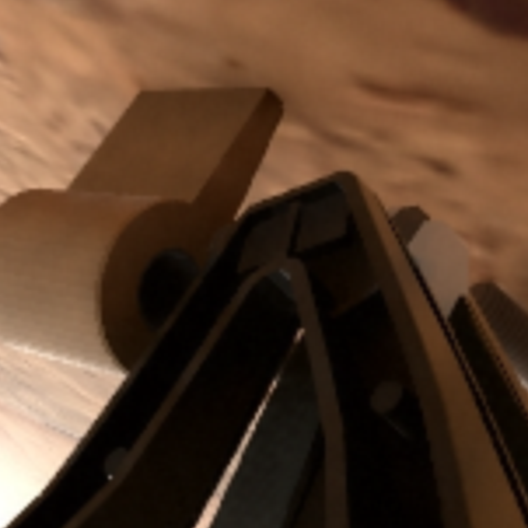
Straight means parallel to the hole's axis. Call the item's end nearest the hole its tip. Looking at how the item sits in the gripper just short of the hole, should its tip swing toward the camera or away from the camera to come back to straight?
Its tip should swing 5.2° away from the camera.
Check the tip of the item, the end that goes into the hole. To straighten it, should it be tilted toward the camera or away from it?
Away from it
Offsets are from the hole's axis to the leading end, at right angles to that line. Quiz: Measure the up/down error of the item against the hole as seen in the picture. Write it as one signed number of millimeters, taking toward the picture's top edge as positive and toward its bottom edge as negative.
+5 mm
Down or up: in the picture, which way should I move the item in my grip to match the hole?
down
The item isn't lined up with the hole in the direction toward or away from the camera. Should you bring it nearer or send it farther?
Nearer
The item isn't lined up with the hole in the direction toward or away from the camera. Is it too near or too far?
Too far
